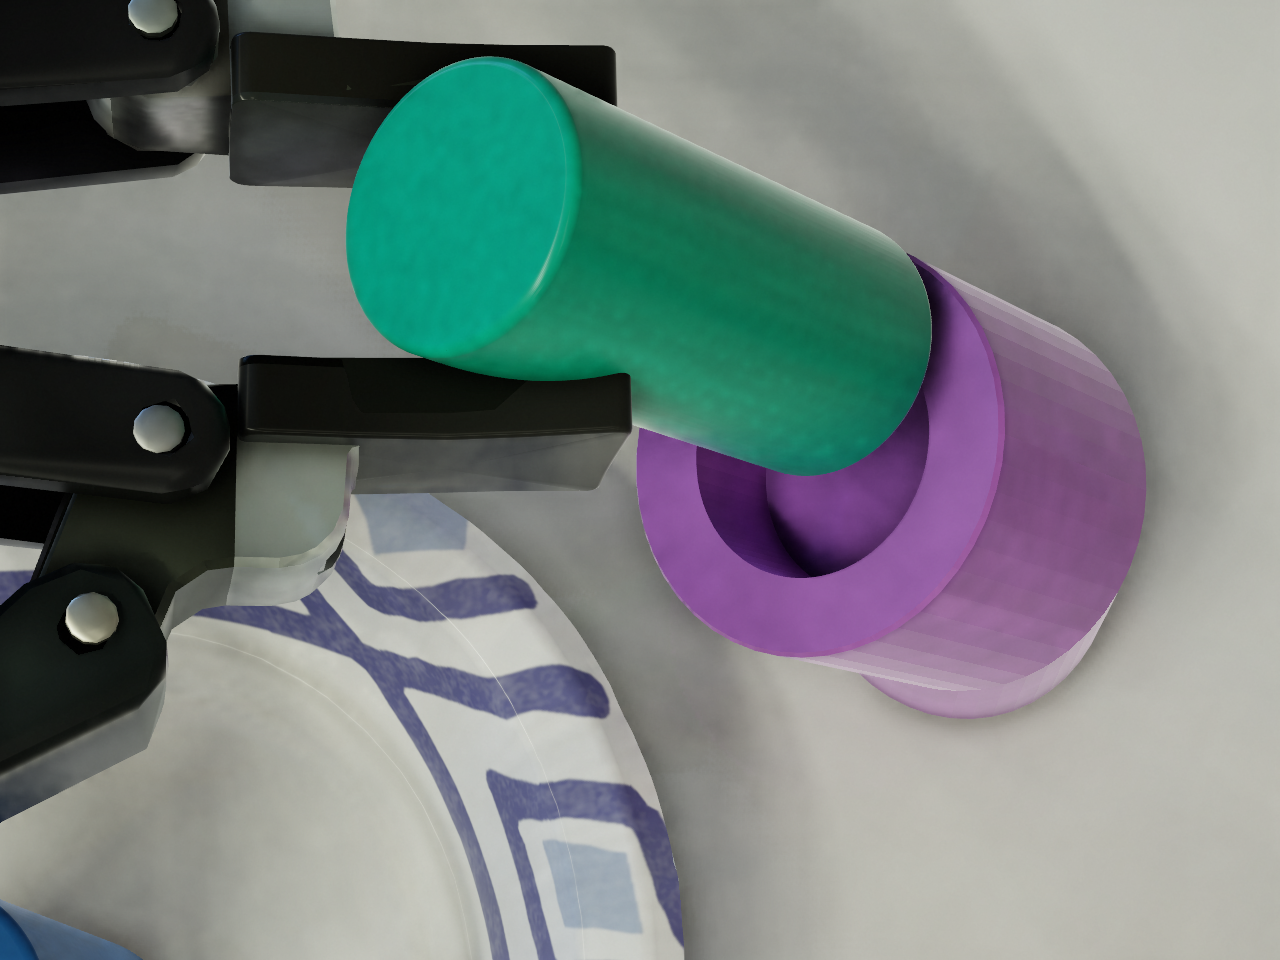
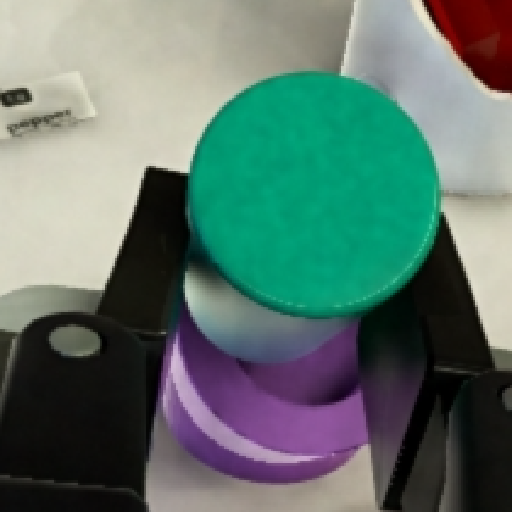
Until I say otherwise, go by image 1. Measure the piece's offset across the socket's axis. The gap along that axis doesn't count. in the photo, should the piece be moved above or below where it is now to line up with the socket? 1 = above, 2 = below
2

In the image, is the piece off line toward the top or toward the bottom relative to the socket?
Toward the top

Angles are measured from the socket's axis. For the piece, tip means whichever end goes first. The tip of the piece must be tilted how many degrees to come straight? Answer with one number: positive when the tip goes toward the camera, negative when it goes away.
-4°
